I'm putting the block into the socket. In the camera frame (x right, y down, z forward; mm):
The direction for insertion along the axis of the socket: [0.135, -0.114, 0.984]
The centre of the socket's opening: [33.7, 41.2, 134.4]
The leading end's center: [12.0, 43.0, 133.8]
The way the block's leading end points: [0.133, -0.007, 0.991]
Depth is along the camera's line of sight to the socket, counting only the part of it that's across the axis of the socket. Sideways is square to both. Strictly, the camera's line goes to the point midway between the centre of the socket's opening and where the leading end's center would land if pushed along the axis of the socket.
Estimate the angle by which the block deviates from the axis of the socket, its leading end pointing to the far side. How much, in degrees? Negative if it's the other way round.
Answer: 6.1
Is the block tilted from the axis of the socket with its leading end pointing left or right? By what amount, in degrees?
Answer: 0.6° left
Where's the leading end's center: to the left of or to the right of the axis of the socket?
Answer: Left
